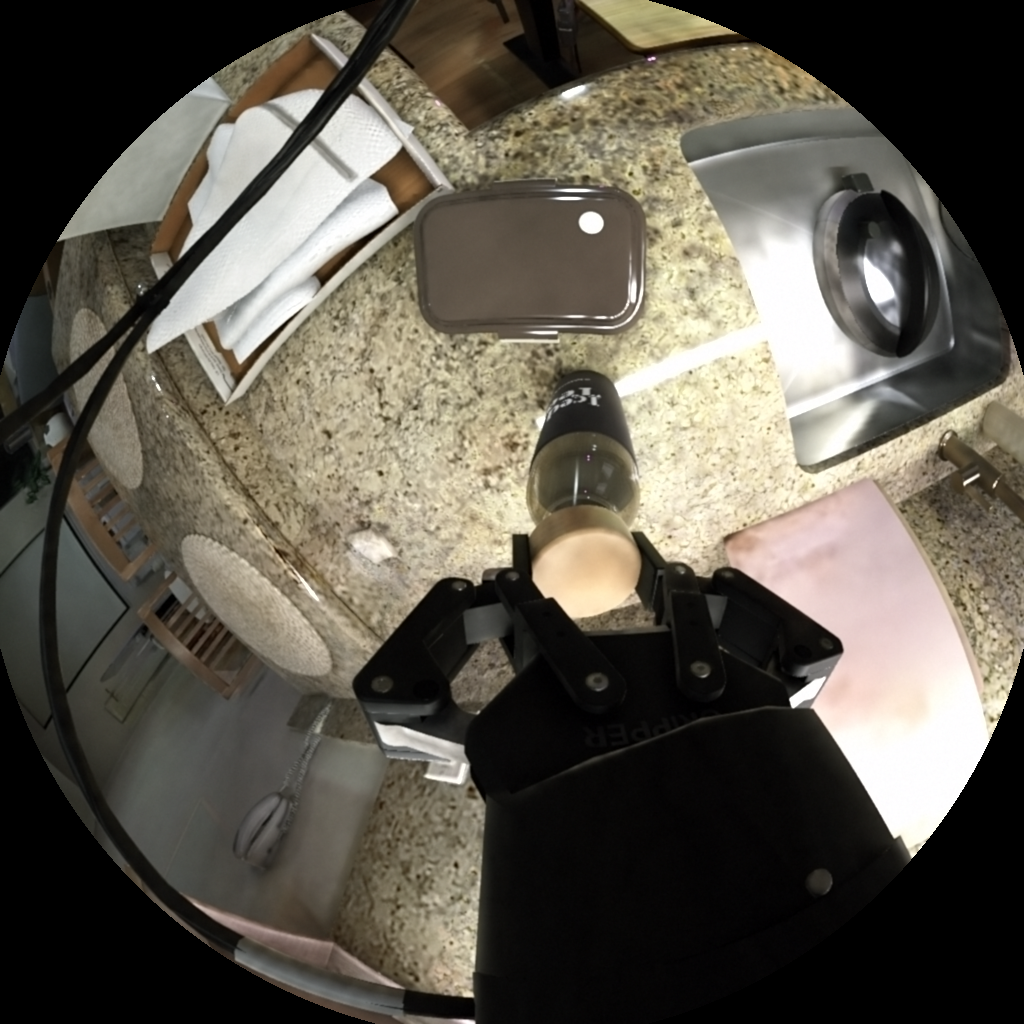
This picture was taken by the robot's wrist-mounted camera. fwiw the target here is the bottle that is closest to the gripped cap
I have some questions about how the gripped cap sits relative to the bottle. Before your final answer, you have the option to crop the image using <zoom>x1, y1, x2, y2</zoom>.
<zoom>490, 430, 670, 610</zoom>
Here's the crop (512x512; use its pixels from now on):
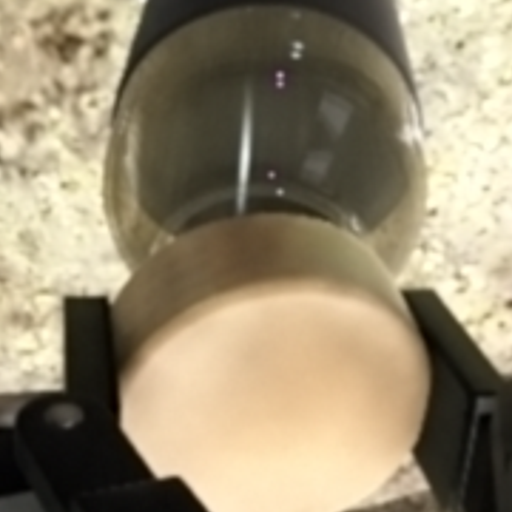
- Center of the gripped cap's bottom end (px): x=252, y=339
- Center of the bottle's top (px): x=259, y=282
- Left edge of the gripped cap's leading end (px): x=100, y=348
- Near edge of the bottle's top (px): x=265, y=184
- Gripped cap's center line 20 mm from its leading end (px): x=272, y=419
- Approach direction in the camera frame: [0.19, -0.57, 0.80]
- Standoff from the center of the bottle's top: 19.2 mm
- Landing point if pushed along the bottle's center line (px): x=256, y=270
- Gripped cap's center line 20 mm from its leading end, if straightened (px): x=245, y=426

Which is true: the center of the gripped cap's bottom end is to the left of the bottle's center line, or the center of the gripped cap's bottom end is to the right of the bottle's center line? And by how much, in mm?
Left, 0.7 mm

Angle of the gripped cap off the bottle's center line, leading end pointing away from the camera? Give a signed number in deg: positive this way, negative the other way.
4.0

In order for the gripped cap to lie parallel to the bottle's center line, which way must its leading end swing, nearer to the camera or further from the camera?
Nearer

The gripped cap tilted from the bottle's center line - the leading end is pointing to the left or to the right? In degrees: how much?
Left, 11.4 degrees

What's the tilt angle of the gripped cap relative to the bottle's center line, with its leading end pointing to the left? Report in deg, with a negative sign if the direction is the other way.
11.4
